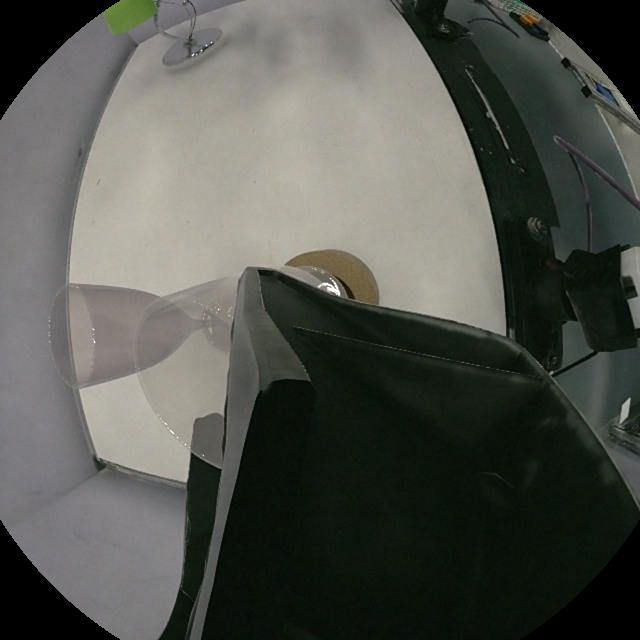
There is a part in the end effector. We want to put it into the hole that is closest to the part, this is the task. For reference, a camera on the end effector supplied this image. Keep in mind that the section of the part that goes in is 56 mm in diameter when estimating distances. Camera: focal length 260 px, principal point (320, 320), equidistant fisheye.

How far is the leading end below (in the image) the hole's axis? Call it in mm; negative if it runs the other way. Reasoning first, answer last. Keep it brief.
Leading end at (309, 306), hole at (320, 308)
Gap along the axis ≈ 23.8 mm
Pushed straight in, it lands at (318, 298)
Its miss has a component of 9.6 px toward the top of the picture
Scale that way ≈ 1.26 px/mm
Offset = 9.6 / 1.26 = 7.6 mm
So: -7.6

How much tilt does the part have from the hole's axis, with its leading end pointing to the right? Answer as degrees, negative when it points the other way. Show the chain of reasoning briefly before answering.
Leading end at (309, 306)
50 mm back along its center line: (279, 331)
If it were straight, that would be at (281, 330)
The difference has a component of 1.8 px to the left
At about 1.81 px/mm, that's 1.8 / 1.81 = 1.0 mm
Its tail end leans asin(1.0 / 50) = 1° that way, so its leading end points to the right
So: 1
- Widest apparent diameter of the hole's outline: 73 px
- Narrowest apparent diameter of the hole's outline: 68 px
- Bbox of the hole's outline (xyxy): [285, 272, 356, 343]
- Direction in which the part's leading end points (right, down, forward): [0.27, -0.30, 0.91]
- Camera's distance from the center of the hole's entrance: 20.1 cm
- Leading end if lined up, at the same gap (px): (311, 317)
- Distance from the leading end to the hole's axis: 7.8 mm
